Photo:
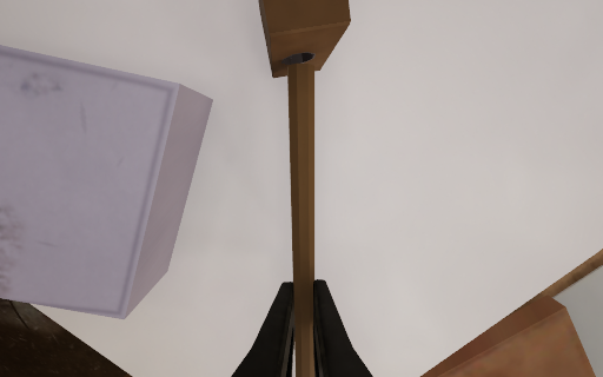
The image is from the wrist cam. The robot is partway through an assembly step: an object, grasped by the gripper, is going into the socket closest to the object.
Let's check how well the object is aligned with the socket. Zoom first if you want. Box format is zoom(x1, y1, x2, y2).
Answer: zoom(250, 20, 370, 140)
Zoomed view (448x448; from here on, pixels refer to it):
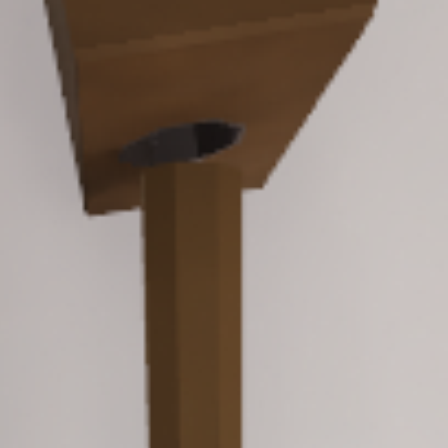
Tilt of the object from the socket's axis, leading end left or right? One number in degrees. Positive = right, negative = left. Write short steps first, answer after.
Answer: Leading end at (190, 175)
10 mm back along its center line: (192, 298)
If it were straight, that would be at (210, 296)
The difference has a component of 18.2 px left
At about 11.24 px/mm, that's 18.2 / 11.24 = 1.6 mm
Its back end leans asin(1.6 / 10) = 9° that way, so its leading end points right
So: 9
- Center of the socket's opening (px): (182, 145)
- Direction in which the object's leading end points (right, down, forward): [-0.01, -0.97, -0.24]
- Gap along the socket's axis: 2.9 mm
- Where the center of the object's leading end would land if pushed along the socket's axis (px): (184, 138)
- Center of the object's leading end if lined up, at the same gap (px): (188, 180)
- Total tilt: 9°
